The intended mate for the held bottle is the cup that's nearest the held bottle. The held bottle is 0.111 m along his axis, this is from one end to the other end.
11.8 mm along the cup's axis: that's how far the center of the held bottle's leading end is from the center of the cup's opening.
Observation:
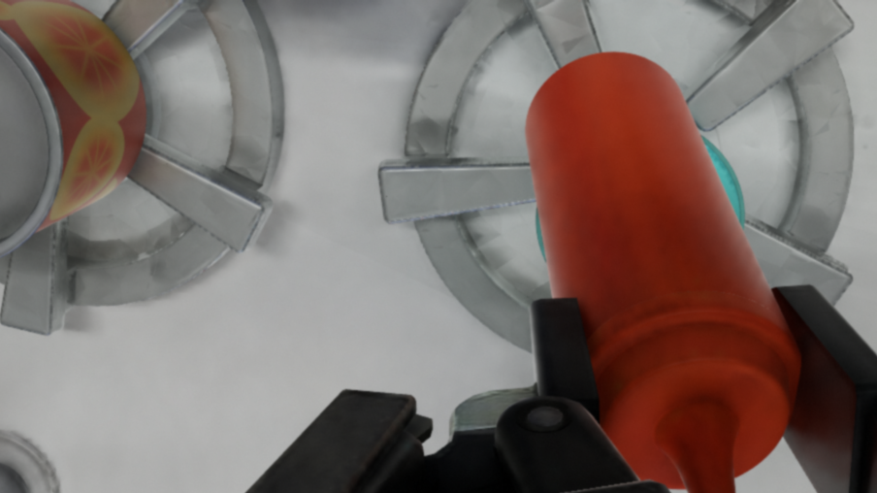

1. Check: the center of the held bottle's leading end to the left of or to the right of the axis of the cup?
left
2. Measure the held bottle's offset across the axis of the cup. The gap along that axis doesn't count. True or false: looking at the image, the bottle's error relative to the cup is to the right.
False
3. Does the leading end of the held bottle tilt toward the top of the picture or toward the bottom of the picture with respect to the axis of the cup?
up
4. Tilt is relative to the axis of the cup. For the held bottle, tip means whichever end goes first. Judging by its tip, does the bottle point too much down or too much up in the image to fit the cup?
up
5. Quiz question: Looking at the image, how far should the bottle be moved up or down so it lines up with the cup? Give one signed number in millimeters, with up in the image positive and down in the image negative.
-23.6 mm
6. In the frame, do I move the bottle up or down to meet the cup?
down
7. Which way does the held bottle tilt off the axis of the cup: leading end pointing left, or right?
left
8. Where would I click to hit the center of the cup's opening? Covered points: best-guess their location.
(639, 221)
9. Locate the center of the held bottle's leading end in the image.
(605, 126)
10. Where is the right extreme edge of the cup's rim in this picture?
(740, 223)
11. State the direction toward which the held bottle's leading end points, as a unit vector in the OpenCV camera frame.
[-0.03, -0.59, 0.80]
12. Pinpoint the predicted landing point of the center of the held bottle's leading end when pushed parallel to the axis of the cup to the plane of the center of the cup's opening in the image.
(603, 118)
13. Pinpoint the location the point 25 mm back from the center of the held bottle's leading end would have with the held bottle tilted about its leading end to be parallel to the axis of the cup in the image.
(610, 145)
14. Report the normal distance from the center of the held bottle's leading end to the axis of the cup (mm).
25.3
